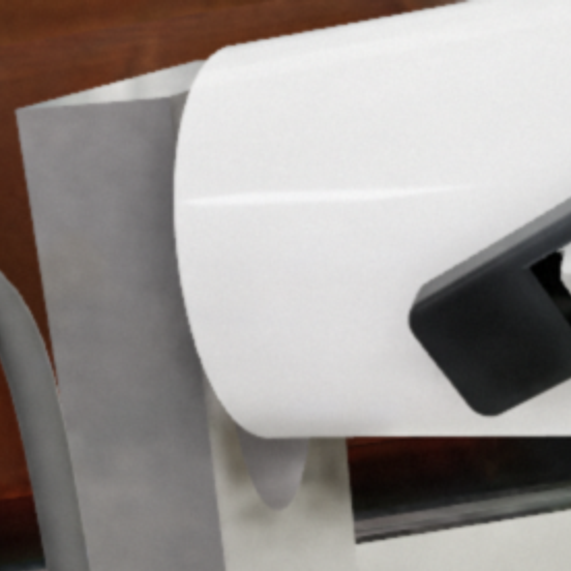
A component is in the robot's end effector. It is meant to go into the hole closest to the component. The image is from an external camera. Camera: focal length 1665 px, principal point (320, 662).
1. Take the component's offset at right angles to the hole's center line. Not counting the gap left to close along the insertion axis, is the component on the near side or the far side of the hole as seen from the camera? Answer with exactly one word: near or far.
near
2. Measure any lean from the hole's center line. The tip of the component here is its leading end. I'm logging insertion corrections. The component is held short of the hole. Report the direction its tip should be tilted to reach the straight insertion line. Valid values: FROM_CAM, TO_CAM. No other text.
TO_CAM
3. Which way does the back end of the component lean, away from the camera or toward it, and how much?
Toward the camera, 7 degrees.
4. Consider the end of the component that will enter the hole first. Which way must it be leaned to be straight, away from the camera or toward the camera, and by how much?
Toward the camera, 7°
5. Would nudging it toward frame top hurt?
Yes
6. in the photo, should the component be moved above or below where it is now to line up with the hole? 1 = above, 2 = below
2
